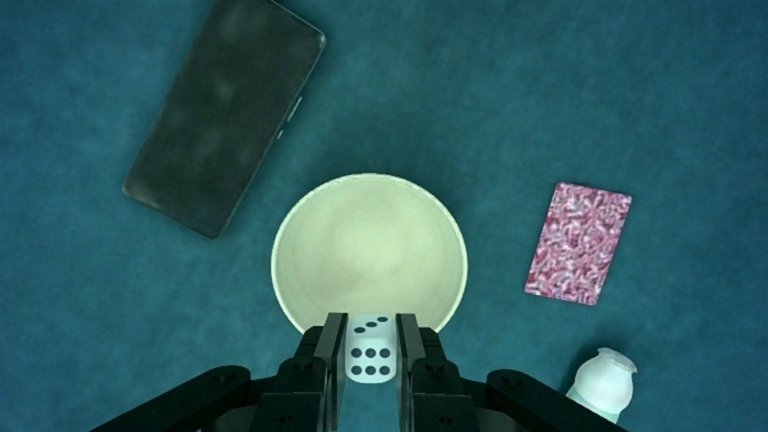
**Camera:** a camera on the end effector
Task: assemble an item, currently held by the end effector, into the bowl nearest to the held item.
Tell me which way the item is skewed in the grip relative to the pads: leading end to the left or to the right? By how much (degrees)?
left, 1°
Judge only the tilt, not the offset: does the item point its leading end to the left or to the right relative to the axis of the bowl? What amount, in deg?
left, 1°
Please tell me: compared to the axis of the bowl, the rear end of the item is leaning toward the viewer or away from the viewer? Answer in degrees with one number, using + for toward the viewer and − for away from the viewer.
-1
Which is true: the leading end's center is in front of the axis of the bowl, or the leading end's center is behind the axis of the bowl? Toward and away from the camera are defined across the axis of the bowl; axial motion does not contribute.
in front
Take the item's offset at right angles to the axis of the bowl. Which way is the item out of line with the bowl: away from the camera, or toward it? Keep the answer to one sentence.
It is out of line toward the camera.
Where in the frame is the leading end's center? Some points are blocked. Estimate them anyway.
(371, 333)
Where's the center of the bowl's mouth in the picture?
(369, 271)
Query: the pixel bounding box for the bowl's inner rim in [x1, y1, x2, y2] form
[275, 178, 463, 355]
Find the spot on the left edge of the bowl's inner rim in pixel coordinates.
(274, 268)
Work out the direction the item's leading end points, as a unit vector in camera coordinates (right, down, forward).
[-0.03, -0.26, 0.97]
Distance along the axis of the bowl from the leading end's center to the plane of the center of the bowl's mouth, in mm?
95.3 mm
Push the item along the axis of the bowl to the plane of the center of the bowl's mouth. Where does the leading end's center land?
(372, 251)
